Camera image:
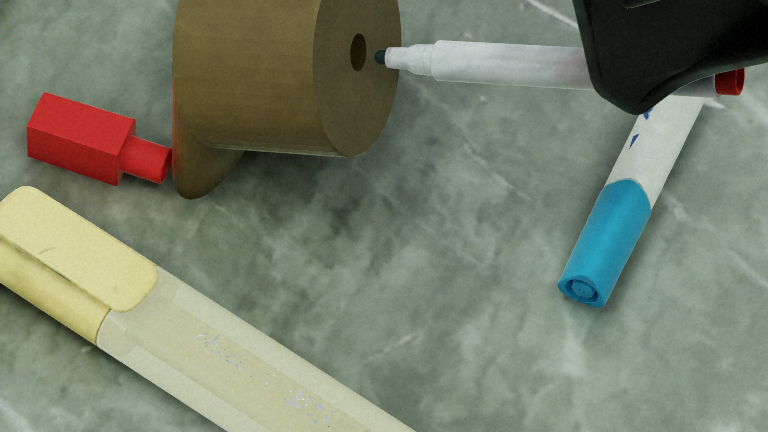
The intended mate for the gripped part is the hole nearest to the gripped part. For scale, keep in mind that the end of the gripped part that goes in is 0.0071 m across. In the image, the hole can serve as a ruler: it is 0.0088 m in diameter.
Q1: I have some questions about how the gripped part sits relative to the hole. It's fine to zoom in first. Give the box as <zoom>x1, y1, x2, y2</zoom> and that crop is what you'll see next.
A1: <zoom>300, 0, 480, 180</zoom>
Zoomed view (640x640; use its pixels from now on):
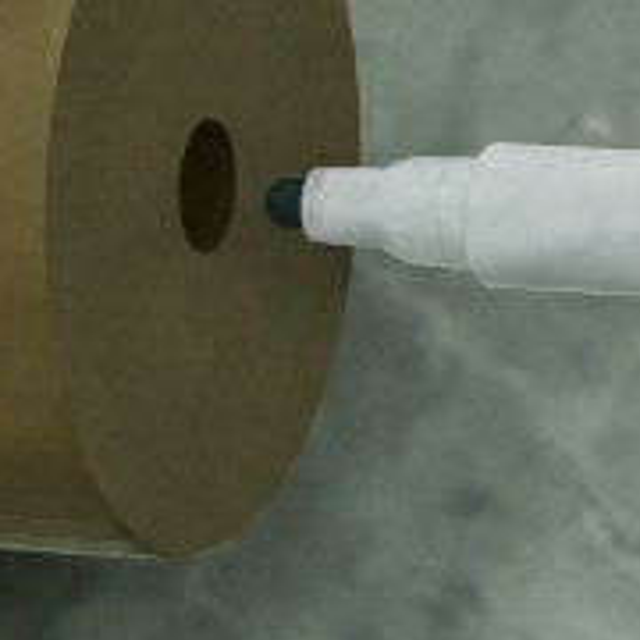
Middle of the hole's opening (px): x=207, y=186
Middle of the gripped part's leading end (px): x=265, y=201
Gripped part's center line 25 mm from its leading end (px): x=626, y=222
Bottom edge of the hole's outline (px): x=203, y=254
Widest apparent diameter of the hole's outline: 135 px
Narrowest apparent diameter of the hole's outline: 57 px
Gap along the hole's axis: 6 mm
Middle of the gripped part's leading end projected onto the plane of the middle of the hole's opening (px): x=182, y=197
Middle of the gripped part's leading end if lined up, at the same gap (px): x=289, y=190
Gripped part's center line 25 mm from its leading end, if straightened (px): x=622, y=221
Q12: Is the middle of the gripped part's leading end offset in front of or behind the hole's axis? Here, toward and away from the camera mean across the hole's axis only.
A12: In front
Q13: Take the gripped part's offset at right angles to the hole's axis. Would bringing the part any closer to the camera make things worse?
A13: Yes
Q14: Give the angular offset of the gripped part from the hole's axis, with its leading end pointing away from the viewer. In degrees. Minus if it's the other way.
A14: -2
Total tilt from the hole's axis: 2°
